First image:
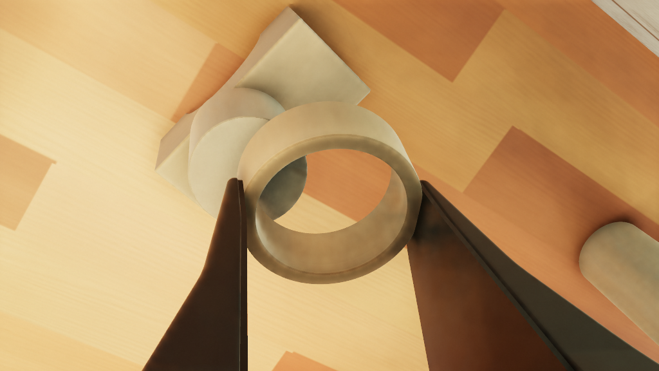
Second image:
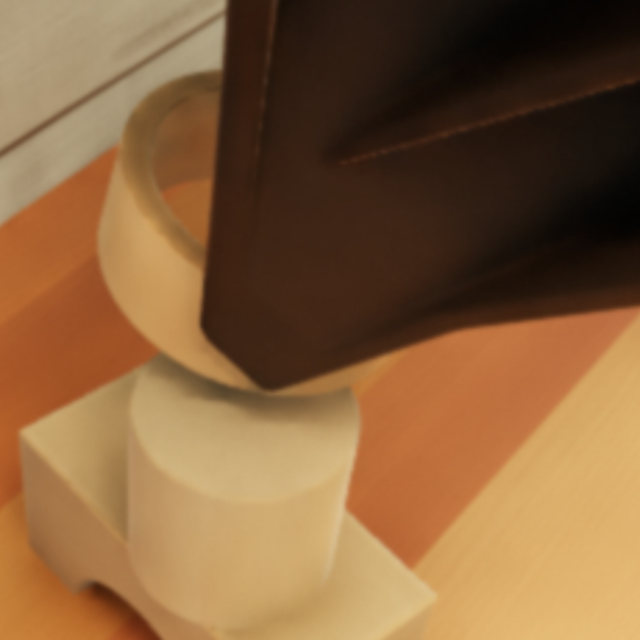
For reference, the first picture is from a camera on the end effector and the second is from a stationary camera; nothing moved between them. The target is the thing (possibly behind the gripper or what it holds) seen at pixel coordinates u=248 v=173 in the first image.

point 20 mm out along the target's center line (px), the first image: x=254, y=208

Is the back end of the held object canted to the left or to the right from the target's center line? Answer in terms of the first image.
left
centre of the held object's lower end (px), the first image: x=322, y=177
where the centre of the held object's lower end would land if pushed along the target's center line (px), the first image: x=317, y=167

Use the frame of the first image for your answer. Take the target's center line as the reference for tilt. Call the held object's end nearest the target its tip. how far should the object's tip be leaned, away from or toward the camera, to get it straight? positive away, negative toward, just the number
+10°
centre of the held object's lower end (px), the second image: x=255, y=273
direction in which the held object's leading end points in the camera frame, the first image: [-0.15, -0.55, 0.82]
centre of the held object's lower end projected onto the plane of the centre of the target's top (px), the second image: x=250, y=313
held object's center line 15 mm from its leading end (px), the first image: x=332, y=215
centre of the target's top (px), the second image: x=246, y=409
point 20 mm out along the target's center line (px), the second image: x=259, y=288
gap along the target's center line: 7.0 mm
